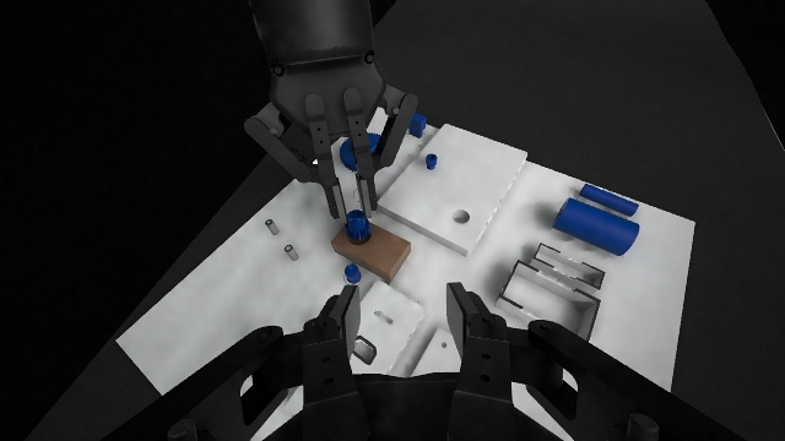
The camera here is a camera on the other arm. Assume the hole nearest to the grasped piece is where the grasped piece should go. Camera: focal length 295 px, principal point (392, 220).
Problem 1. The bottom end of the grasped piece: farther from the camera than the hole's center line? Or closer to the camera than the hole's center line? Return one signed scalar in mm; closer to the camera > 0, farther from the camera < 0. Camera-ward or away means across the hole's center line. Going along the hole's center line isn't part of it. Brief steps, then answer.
Leading end at (358, 231), hole at (359, 234)
Gap along the axis ≈ 5.8 mm
Pushed straight in, it lands at (359, 235)
Its miss has a component of 0.5 px closer to the camera
Scale that way ≈ 0.88 px/mm
Offset = 0.5 / 0.88 = 0.6 mm
Answer: 0.6
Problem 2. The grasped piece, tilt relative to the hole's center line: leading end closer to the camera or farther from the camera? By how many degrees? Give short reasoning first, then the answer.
If it were straight, the grasped piece would be seen about 34° from end-on
It's seen about 47° from end-on
Its upper end leans 47 - 34 = 13° farther from the camera, so its leading end points closer to the camera
Answer: 13° closer
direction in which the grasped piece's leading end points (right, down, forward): [0.04, 0.75, 0.66]
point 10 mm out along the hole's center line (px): (357, 228)
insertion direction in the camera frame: [0.06, 0.57, 0.82]
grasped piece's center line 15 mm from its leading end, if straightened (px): (355, 222)
